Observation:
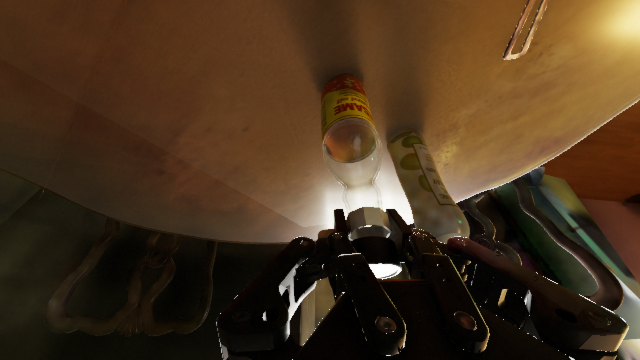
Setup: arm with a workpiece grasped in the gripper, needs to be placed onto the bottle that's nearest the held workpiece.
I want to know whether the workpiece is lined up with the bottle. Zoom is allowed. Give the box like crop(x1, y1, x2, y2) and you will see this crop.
crop(320, 190, 420, 290)
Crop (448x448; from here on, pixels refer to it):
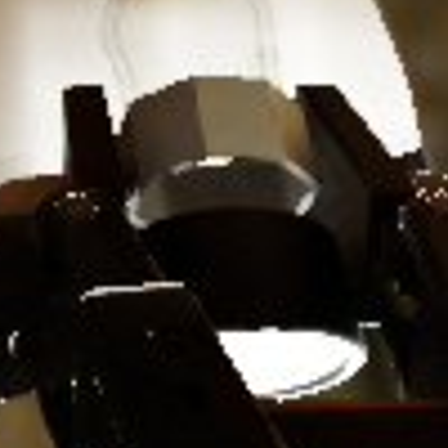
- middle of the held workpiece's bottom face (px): [218, 255]
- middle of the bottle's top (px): [221, 201]
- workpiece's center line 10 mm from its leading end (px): [229, 321]
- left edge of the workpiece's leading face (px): [102, 268]
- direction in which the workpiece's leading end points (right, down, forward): [-0.02, -0.76, 0.65]
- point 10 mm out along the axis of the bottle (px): [233, 264]
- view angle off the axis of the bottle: 64 degrees
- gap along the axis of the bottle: 0.007 m
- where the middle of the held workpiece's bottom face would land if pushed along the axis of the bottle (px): [210, 214]
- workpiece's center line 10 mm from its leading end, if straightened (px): [229, 320]
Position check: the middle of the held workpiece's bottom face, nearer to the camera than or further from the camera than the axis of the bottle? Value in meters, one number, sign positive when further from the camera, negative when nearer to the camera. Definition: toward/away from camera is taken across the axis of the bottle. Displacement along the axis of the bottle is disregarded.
+0.004
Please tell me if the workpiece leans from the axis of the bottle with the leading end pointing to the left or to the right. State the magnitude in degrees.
0 degrees
